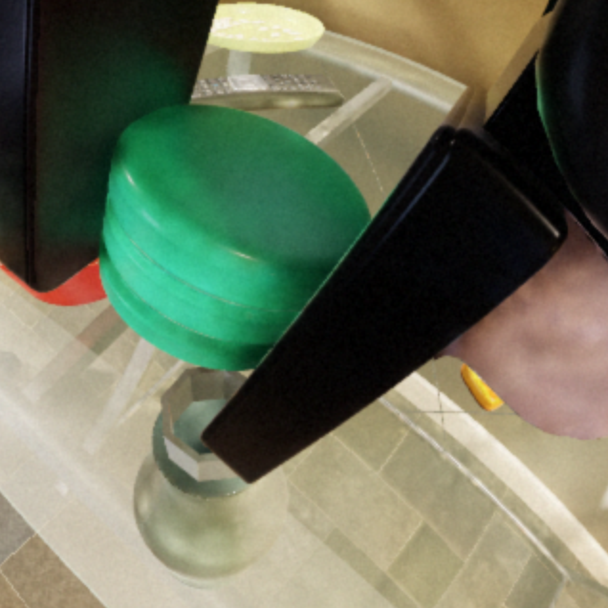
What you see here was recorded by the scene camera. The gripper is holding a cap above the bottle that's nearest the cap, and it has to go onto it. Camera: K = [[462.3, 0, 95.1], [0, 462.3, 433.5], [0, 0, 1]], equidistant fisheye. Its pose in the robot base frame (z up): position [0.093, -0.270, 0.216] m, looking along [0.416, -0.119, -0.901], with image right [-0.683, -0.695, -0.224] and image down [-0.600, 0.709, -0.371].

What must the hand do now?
Swing the cap's top 17° left, pivoting on its bottom. Then push it straight on.
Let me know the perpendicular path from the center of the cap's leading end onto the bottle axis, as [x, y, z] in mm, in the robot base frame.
[-0.3, -0.1, 0.0]
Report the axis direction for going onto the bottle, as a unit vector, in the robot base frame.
[0.00, 0.00, -1.00]
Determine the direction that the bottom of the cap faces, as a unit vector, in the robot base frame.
[0.23, 0.20, -0.95]
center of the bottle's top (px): (213, 410)
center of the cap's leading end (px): (210, 274)
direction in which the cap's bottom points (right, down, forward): [-0.08, 0.36, 0.93]
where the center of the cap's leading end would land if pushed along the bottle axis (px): (212, 410)
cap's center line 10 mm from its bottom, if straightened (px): (207, 208)
